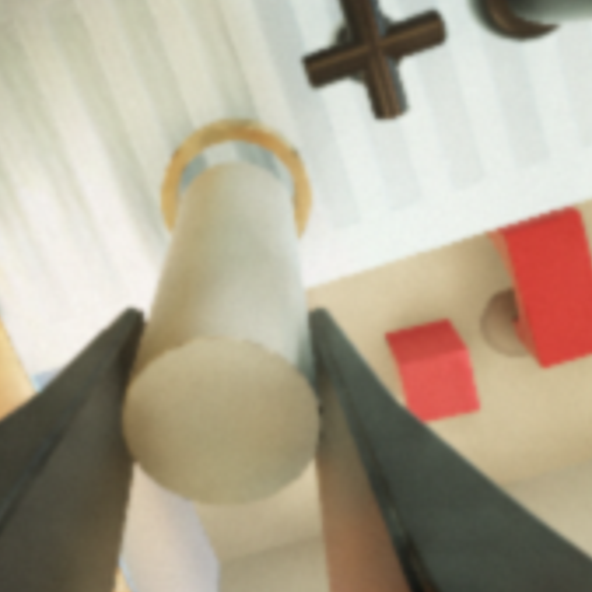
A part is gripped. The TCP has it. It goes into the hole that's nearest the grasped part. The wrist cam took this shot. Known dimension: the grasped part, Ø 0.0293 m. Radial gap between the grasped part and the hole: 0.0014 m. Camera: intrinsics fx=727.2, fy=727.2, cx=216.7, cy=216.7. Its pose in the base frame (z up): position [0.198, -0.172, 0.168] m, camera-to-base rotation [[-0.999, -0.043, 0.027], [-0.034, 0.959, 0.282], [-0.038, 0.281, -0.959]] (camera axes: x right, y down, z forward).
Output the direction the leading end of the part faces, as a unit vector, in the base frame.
[-0.01, -0.07, -1.00]
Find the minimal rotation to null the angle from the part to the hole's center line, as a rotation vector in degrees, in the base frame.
[4, 0, 0]
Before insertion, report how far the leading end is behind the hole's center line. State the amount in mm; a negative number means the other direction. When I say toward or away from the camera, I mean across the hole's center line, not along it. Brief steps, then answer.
Leading end at [236, 215], hole at [236, 201]
Gap along the axis ≈ 7.4 mm
Pushed straight in, it lands at [236, 207]
Its miss has a component of 6.4 px away from the viewer
Scale that way ≈ 3.6 px/mm
Offset = 6.4 / 3.6 = 1.8 mm
=> +1.8
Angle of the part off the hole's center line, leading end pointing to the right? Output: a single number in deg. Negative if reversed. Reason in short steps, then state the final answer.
Leading end at [236, 215]
50 mm back along its center line: [229, 304]
If it were straight, that would be at [232, 287]
The difference has a component of 2.1 px to the left
At about 5.18 px/mm, that's 2.1 / 5.18 = 0.4 mm
Its back end leans asin(0.4 / 50) = 0° that way
=> 0
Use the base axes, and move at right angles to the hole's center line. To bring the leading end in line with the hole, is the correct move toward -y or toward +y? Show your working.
Move to the right ≈ -0.2 mm, along [-1.00, 0.00, 0.00]
Move away from the viewer ≈ -1.8 mm, along [0.00, 1.00, 0.00]
y: -0.2 × 0.0 + -1.8 × 1.0 = -1.8 mm
=> -y
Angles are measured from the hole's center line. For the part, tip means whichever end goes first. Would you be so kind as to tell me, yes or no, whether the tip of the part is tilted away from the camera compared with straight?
No
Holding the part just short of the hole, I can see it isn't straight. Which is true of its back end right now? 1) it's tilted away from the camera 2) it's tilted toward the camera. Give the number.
1
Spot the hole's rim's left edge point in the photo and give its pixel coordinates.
[175, 198]
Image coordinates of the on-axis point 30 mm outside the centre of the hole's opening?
[234, 235]
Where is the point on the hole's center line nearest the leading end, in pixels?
[235, 208]
